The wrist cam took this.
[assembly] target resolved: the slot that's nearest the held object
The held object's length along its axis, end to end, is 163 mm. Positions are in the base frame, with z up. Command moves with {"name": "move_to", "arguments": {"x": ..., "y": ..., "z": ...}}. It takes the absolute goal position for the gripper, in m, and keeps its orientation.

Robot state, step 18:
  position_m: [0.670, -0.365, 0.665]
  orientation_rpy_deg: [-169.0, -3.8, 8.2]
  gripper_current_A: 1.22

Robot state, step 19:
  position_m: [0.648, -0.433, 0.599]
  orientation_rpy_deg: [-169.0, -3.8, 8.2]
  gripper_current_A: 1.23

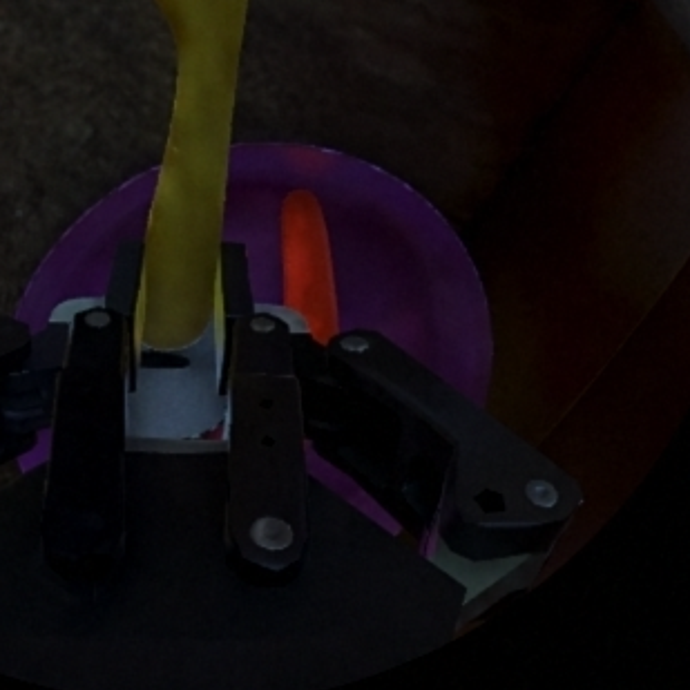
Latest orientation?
[-169.0, -3.8, 8.2]
